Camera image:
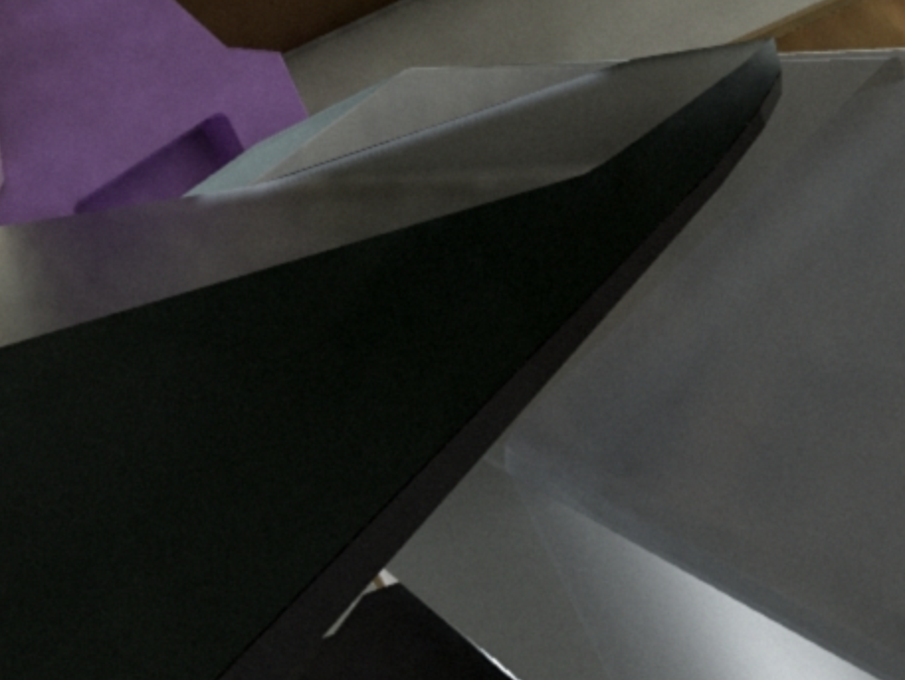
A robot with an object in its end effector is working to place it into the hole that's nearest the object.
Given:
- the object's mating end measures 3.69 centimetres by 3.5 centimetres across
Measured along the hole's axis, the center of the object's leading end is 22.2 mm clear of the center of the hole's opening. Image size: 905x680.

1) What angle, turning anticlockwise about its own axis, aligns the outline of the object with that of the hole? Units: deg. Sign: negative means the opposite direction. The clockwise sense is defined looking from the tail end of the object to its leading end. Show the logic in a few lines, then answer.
Across its leading end, its midline runs from (174, 290) to (295, 199)
Matched to the hole, that would run from (172, 287) to (297, 202)
So it's rolled about 3° anticlockwise
Final answer: -3
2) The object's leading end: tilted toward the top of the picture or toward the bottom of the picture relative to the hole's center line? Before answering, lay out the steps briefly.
Leading end at (236, 243)
50 mm back along its center line: (384, 298)
If it were straight, that would be at (410, 274)
The difference has a component of 27.6 px toward the bottom of the picture
At about 6.81 px/mm, that's 27.6 / 6.81 = 4.1 mm
Its tail end leans asin(4.1 / 50) = 5° that way, so its leading end points toward the top of the picture
Final answer: up
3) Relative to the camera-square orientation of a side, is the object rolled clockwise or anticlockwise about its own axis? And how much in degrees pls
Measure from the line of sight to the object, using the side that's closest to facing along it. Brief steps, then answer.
Across its leading end, its midline runs from (174, 290) to (295, 199)
Square to the camera, that would run from (209, 317) to (263, 170)
So it's rolled about 36° clockwise
Final answer: clockwise, 36°
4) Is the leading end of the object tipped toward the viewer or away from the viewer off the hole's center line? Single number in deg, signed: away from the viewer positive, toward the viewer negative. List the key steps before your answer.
If it were straight, the object would be seen about 31° from end-on
It's seen about 27° from end-on
Its tail end leans 31 - 27 = 4° toward the viewer, so its leading end points away from the viewer
Final answer: 4
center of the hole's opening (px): (193, 232)
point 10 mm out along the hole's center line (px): (215, 236)
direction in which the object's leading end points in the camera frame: [-0.51, -0.19, 0.84]
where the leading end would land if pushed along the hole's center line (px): (185, 234)
